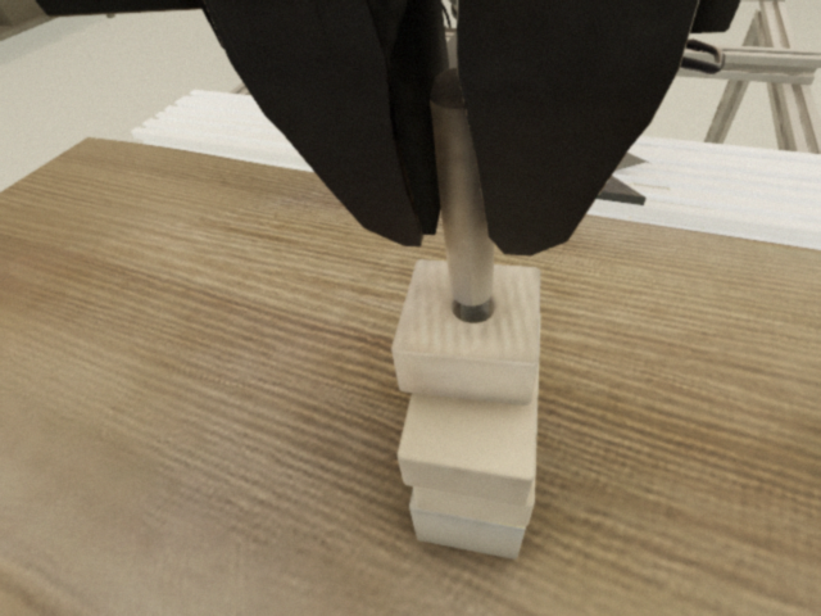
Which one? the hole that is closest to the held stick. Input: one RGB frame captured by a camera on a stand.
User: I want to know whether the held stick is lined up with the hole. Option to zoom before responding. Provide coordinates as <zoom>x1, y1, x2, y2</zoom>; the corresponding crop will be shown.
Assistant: <zoom>370, 90, 640, 360</zoom>
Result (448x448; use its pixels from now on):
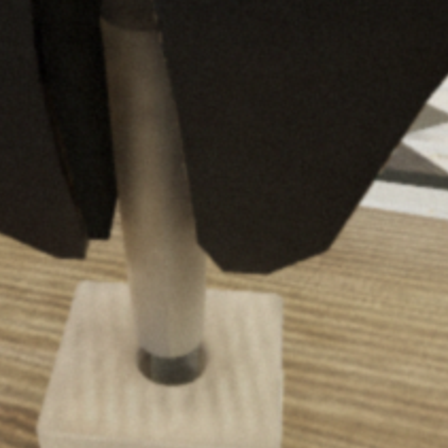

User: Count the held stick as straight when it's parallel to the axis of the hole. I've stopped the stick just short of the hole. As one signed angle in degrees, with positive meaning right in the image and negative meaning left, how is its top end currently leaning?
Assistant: -2°

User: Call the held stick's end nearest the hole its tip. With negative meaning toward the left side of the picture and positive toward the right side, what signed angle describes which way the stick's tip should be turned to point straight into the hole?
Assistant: -2°

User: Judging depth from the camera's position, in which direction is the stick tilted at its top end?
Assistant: Toward the camera's position

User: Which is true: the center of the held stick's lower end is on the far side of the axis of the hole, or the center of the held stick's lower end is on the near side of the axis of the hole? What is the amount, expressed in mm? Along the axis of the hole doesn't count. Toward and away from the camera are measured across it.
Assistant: 0.2 mm to the near side

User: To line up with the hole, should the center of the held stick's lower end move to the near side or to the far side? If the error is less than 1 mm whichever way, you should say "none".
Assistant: none

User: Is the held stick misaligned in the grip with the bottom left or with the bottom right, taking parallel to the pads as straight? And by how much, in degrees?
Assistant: 0 degrees

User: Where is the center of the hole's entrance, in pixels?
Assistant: (171, 356)

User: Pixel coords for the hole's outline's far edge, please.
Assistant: (172, 331)

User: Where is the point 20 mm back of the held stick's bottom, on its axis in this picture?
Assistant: (164, 226)

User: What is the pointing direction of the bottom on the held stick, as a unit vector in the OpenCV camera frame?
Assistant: [0.14, 0.53, 0.84]

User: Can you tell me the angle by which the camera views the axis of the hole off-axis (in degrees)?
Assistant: 43

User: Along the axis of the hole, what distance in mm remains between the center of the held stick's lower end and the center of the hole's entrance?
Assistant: 5.4 mm

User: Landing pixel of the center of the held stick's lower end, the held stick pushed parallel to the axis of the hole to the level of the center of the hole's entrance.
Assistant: (169, 357)

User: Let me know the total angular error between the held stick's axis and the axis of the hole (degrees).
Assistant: 10
